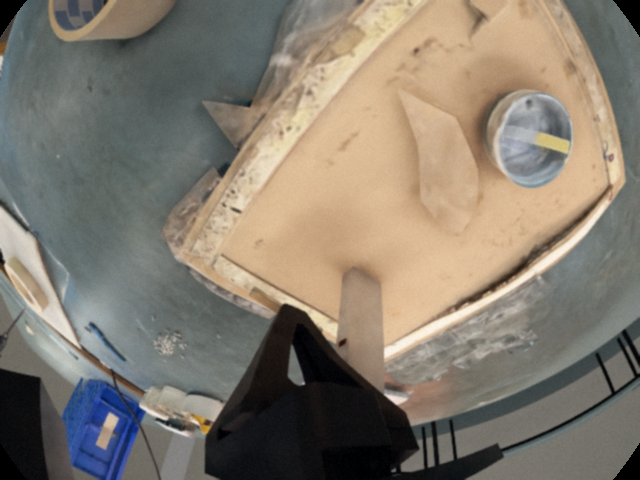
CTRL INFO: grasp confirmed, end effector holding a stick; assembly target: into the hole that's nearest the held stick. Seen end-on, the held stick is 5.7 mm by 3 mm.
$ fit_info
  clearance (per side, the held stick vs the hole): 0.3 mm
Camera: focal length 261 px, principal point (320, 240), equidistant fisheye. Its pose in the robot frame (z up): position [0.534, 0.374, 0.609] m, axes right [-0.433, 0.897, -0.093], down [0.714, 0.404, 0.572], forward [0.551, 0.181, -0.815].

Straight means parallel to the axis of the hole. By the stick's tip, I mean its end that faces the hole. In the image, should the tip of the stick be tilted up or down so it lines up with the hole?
up

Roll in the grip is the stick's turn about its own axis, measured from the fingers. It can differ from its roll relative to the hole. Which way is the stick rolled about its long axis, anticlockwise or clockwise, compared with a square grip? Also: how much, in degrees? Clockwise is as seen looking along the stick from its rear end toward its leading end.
Hard to tell from this view: somewhere between 40.0 degrees clockwise and 6.0 degrees anticlockwise. I'd look again from closer, or from another side.

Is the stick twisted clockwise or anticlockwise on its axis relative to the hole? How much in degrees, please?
Hard to tell from this view: probably between 8.0 degrees anticlockwise and 53.0 degrees anticlockwise. A closer look or another angle would help.

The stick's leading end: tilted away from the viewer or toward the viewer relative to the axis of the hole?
toward

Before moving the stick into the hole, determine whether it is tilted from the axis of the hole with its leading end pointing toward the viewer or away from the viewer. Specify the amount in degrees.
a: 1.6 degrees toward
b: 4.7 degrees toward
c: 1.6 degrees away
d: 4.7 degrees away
b

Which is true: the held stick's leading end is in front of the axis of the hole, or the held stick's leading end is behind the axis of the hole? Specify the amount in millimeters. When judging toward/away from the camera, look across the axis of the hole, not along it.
0.6 mm in front

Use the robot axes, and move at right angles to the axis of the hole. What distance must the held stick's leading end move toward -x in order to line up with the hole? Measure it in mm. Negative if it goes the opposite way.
-0.3

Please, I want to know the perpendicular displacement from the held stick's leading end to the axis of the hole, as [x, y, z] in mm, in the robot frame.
[0.3, 0.0, -0.5]

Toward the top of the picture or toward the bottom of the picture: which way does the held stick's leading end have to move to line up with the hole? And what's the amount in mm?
0.2 mm up

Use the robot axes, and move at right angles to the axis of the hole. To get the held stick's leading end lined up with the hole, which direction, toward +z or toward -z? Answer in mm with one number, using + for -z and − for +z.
0.5

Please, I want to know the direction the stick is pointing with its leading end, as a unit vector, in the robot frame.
[0.15, 0.98, 0.12]

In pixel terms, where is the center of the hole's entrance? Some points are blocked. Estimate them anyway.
(342, 342)

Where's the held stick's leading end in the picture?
(320, 333)

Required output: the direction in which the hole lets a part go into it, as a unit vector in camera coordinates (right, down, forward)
[0.82, 0.51, 0.27]

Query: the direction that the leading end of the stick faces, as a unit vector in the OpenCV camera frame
[0.81, 0.57, 0.16]

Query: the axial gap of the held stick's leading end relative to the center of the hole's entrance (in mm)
15.9

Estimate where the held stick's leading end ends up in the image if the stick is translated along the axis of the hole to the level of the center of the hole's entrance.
(342, 343)
